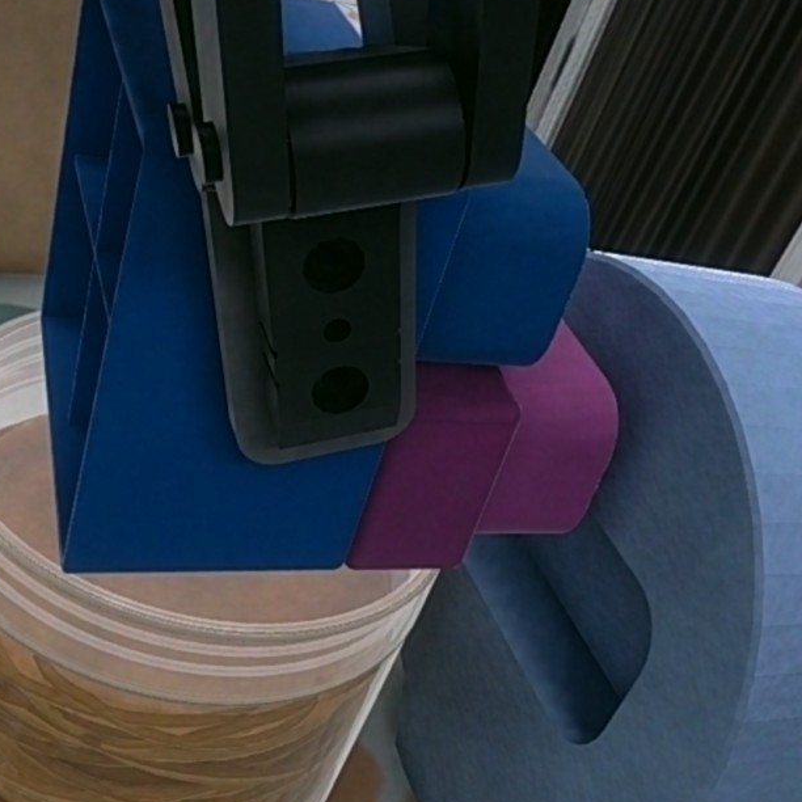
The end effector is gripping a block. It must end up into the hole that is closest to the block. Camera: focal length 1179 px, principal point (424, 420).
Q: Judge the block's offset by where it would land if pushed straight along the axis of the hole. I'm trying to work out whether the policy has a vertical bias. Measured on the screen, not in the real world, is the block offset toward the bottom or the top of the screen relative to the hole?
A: Top
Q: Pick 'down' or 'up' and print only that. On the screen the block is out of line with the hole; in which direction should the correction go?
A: down
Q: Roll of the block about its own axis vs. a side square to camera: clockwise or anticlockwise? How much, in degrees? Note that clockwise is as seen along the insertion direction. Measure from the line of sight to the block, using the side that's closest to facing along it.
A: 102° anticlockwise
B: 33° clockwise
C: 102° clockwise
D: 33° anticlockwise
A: B
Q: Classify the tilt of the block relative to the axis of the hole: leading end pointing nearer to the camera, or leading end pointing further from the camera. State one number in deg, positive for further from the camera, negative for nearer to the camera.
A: -5
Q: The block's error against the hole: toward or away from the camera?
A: Toward
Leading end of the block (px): (525, 374)
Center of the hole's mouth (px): (532, 556)
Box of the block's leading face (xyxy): [452, 234, 620, 532]
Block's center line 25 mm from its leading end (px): (388, 364)
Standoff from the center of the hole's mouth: 5.0 mm
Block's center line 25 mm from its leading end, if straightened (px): (394, 363)
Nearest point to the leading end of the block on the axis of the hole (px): (508, 556)
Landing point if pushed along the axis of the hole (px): (550, 376)
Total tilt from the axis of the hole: 5°
